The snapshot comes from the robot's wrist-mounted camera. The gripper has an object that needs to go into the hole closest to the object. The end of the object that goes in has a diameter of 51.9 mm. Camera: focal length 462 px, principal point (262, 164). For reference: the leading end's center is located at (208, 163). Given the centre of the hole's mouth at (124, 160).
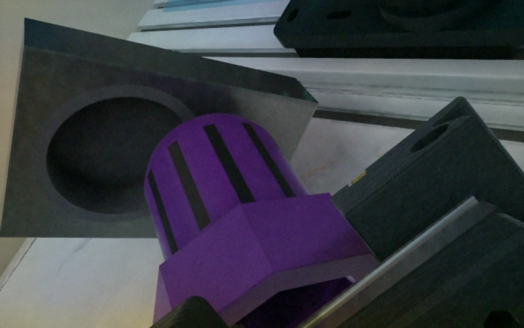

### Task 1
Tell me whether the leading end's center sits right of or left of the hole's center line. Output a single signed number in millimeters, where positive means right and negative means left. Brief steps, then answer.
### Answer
Leading end at (208, 163), hole at (124, 160)
Gap along the axis ≈ 10.5 mm
Pushed straight in, it lands at (201, 148)
Its miss has a component of 75.7 px right
Scale that way ≈ 2.62 px/mm
Offset = 75.7 / 2.62 = 28.9 mm
So: 28.9
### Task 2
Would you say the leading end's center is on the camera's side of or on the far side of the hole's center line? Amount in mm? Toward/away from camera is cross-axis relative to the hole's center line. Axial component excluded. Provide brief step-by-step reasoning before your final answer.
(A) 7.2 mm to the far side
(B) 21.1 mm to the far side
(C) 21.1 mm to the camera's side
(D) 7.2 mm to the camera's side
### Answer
Leading end at (208, 163), hole at (124, 160)
Gap along the axis ≈ 10.5 mm
Pushed straight in, it lands at (201, 148)
Its miss has a component of 14.8 px away from the camera
Scale that way ≈ 2.06 px/mm
Offset = 14.8 / 2.06 = 7.2 mm
So: A
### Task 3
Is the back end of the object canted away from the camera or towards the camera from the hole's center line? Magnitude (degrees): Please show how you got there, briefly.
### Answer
If it were straight, the object would be seen about 40° from end-on
It's seen about 44° from end-on
Its back end leans 44 - 40 = 4° away from the camera, so its leading end points towards the camera
So: Away, 4°
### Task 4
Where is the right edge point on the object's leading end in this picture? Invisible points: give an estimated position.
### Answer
(264, 142)
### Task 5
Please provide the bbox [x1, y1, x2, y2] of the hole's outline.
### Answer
[46, 97, 193, 214]
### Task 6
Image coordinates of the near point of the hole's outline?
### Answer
(97, 101)
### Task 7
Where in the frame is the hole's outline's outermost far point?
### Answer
(146, 207)
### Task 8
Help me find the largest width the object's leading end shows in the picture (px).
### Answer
124 px
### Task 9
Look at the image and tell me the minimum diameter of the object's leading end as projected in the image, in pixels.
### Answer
90 px
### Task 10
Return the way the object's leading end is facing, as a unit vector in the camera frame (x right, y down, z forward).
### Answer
[-0.37, -0.62, 0.69]
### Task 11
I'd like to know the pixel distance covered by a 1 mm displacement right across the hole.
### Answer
2.7
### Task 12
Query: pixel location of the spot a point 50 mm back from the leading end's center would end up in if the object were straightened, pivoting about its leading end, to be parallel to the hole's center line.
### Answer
(255, 258)
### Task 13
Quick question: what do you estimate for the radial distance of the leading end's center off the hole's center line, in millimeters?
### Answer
29.8 mm
